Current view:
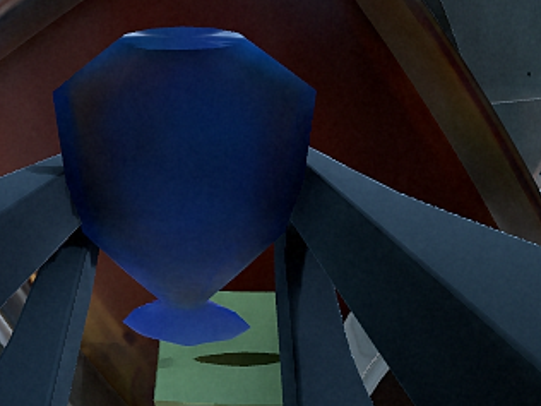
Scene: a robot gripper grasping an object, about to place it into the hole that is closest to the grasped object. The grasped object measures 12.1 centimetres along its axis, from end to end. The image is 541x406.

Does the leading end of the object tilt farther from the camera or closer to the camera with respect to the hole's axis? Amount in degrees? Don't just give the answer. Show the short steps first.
Leading end at (187, 341)
50 mm back along its center line: (186, 294)
If it were straight, that would be at (180, 260)
The difference has a component of 32.2 px closer to the camera
At about 4.08 px/mm, that's 32.2 / 4.08 = 7.9 mm
Its rear end leans asin(7.9 / 50) = 9° that way, so its leading end points farther from the camera
Answer: Farther, 9 degrees

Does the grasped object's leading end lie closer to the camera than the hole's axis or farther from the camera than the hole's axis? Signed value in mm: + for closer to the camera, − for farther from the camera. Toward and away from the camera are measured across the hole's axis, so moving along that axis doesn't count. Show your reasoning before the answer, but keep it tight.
Leading end at (187, 341), hole at (244, 359)
Gap along the axis ≈ 28.5 mm
Pushed straight in, it lands at (189, 368)
Its miss has a component of 13.0 px closer to the camera
Scale that way ≈ 2.61 px/mm
Offset = 13.0 / 2.61 = 5.0 mm
Answer: 5.0

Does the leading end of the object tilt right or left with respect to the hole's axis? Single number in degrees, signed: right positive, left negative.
-2

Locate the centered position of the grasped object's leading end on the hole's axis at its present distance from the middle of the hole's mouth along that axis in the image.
(250, 329)
